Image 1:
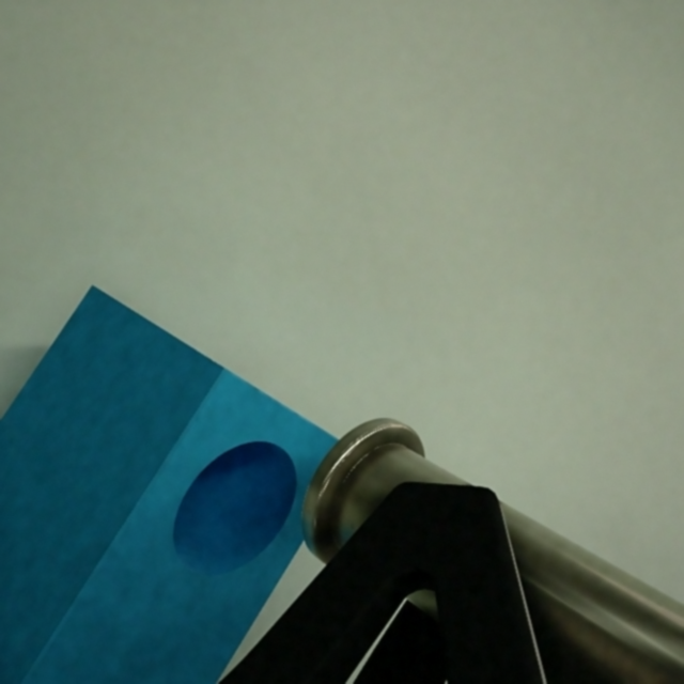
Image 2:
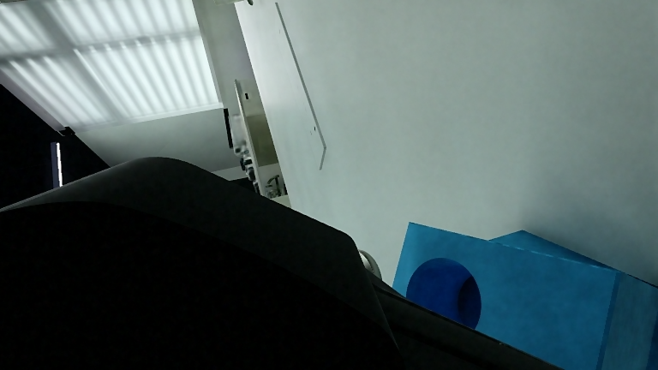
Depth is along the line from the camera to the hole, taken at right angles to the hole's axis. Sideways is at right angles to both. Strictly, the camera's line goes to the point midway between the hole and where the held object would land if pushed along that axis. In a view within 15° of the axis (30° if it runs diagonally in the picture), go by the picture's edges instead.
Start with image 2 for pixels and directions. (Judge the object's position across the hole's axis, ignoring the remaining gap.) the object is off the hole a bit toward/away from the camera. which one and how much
away, 17 mm

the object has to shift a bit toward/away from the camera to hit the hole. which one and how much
toward, 17 mm

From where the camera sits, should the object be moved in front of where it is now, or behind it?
in front
